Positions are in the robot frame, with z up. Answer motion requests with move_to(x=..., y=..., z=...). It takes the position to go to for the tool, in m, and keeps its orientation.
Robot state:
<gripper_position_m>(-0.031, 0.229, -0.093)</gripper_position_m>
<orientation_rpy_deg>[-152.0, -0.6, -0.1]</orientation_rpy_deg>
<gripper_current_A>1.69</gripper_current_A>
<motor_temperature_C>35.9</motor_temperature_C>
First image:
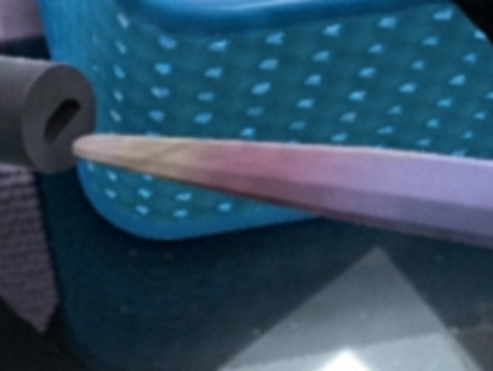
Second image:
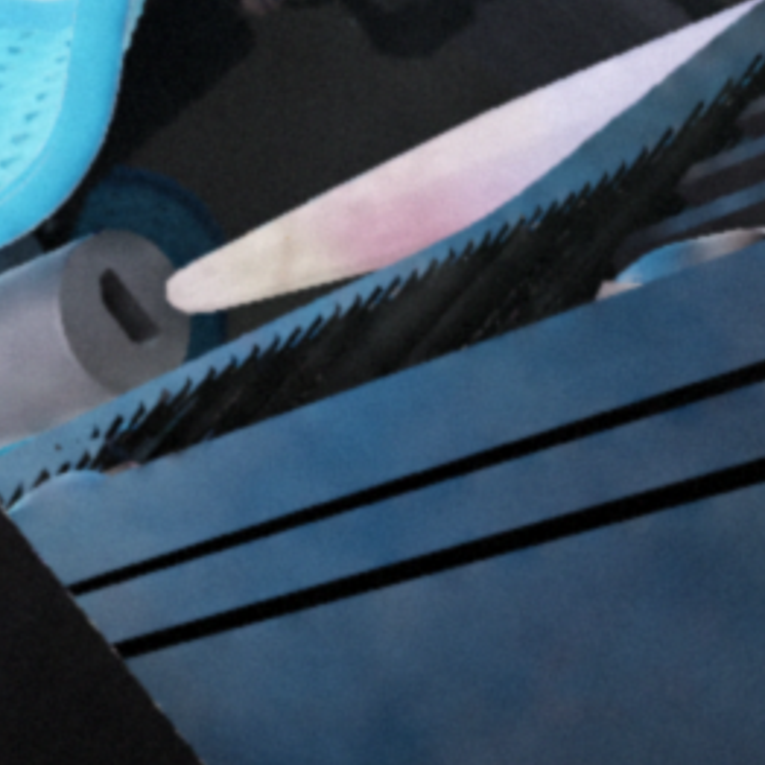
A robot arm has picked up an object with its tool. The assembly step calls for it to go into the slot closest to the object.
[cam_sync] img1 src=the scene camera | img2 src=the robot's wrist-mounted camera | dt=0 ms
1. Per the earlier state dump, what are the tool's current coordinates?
(-0.031, 0.229, -0.093)
